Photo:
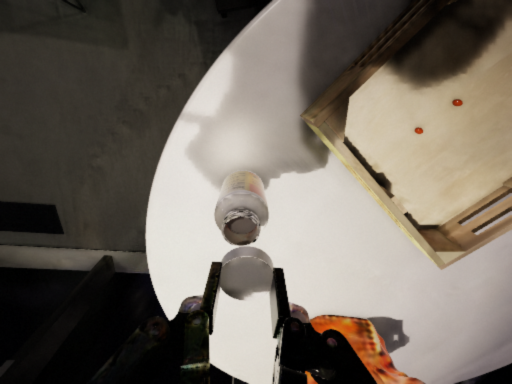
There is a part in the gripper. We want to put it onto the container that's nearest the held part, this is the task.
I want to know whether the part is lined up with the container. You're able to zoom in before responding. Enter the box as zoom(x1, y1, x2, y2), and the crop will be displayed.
zoom(190, 210, 300, 320)
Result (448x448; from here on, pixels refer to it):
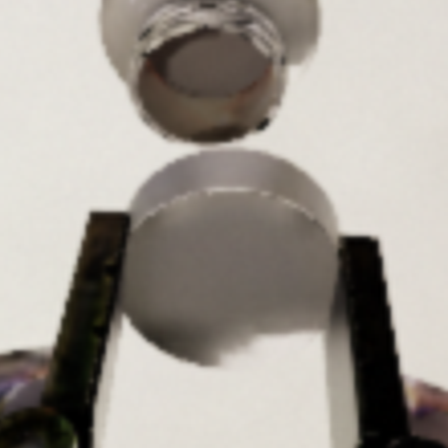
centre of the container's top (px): (207,90)
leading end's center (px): (231,238)
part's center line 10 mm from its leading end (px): (229,278)
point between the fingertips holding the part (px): (230,260)
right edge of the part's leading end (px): (339,241)
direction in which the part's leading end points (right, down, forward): [-0.02, -0.36, 0.93]
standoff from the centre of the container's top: 41 mm
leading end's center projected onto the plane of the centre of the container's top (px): (232,99)

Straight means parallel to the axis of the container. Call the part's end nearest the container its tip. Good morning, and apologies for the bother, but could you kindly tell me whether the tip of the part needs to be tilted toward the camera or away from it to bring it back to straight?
Toward

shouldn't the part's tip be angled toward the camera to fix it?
yes

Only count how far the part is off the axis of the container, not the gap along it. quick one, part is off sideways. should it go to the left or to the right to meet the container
to the left

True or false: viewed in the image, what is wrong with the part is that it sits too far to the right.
True

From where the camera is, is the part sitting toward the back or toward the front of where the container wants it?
back

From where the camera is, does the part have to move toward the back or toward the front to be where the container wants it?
front

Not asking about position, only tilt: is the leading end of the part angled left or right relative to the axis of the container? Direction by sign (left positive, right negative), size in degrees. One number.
-1
